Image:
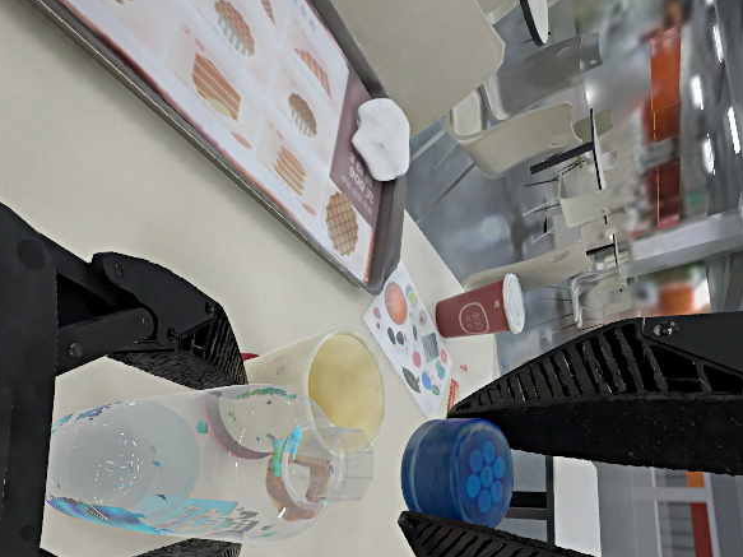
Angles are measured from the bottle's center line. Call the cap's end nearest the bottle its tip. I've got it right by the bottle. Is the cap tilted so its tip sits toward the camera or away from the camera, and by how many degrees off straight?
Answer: Tip away from the camera, 12°
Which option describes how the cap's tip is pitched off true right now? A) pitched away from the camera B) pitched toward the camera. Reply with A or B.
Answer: A
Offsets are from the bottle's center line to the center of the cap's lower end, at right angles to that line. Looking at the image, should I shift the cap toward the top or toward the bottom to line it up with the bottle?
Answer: Shift it toward the top of the image.
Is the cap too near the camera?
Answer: No
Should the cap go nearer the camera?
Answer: Yes
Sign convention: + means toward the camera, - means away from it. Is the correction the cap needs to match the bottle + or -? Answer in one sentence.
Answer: The correction is +.
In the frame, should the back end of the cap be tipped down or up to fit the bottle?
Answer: up
